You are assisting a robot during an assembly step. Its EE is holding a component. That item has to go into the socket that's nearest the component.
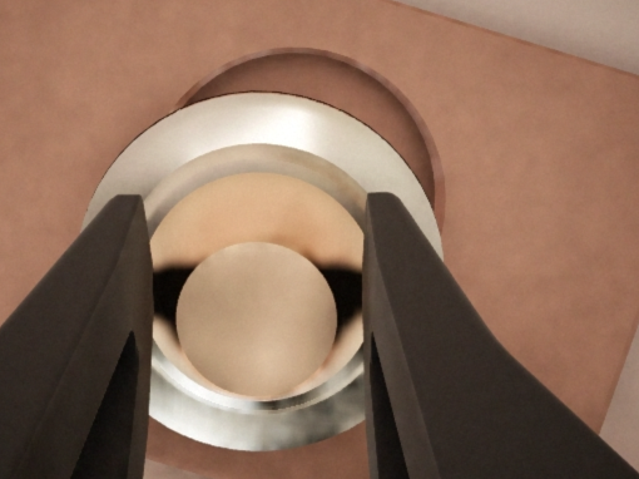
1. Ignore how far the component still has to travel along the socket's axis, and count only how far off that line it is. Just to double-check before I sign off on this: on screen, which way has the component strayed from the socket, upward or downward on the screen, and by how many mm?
Downward, 6.9 mm

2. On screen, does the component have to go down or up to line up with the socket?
Up

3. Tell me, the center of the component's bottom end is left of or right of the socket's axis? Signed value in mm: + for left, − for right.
4.3

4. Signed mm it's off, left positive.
4.3 mm

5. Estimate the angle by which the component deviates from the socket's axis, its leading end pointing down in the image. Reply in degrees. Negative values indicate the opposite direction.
-6.4

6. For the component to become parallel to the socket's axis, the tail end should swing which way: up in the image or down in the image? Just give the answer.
Up

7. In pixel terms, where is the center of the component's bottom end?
[259, 275]

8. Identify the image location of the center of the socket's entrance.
[293, 202]

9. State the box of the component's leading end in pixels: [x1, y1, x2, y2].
[78, 90, 442, 444]

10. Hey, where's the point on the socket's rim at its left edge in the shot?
[141, 202]

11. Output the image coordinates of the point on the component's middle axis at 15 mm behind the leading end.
[257, 307]

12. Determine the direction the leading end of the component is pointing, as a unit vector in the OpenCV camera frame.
[0.02, -0.26, 0.97]

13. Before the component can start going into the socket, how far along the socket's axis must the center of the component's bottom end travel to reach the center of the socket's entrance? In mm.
Hard to tell from nearly end-on: about 25 to 43 mm. A side view would help.

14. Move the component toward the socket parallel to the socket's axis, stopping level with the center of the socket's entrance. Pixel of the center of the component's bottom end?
[265, 247]
